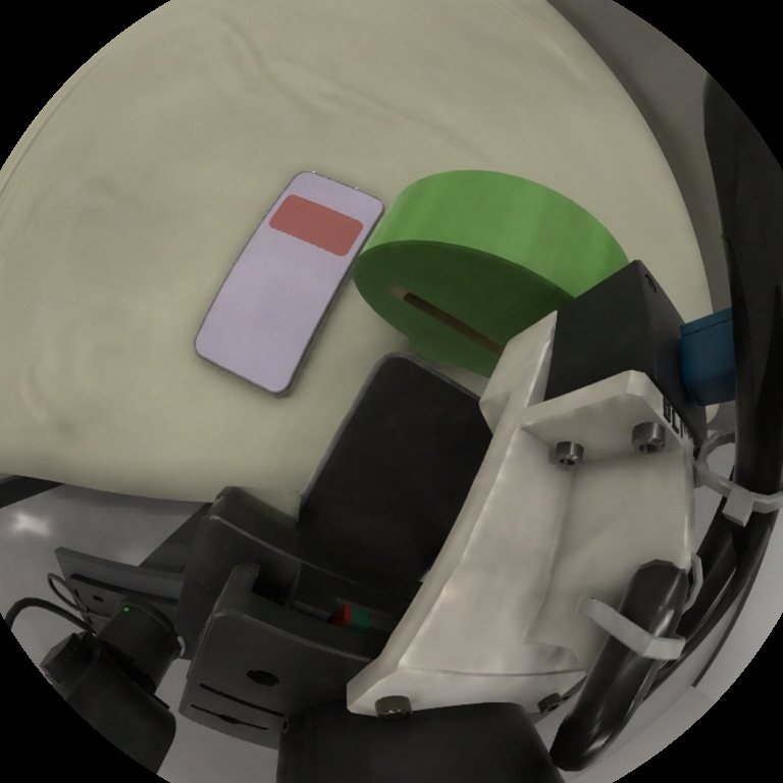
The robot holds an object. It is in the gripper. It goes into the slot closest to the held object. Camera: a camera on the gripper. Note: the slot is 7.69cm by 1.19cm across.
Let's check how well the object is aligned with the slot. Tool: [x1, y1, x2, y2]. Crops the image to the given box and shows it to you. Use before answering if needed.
[180, 160, 660, 640]
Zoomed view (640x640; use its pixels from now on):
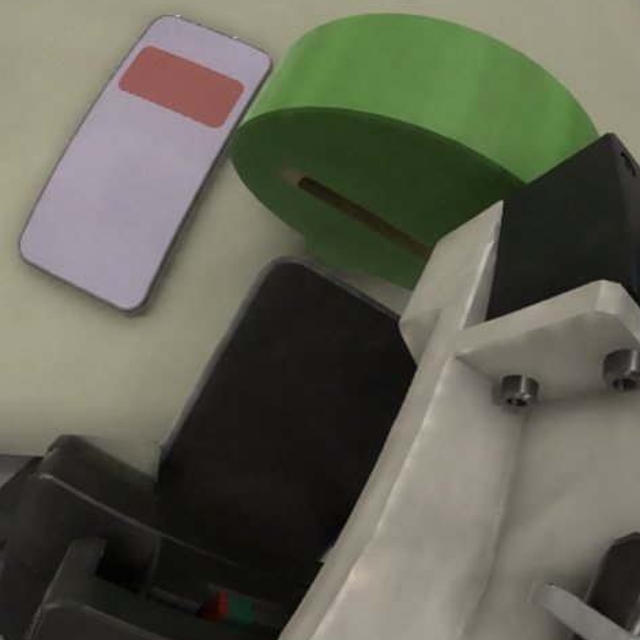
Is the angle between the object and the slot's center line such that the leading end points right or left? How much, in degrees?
6° right
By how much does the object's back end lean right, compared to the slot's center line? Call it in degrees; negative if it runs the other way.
-6
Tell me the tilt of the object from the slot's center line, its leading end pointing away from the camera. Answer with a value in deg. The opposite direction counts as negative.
-6
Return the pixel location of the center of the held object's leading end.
(375, 300)
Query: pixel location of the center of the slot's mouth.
(400, 238)
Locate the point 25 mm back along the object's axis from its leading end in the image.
(337, 365)
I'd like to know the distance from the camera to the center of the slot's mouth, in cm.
14.0 cm
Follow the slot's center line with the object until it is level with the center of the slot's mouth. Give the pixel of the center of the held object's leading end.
(399, 242)
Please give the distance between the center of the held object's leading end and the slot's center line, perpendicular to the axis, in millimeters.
4.1
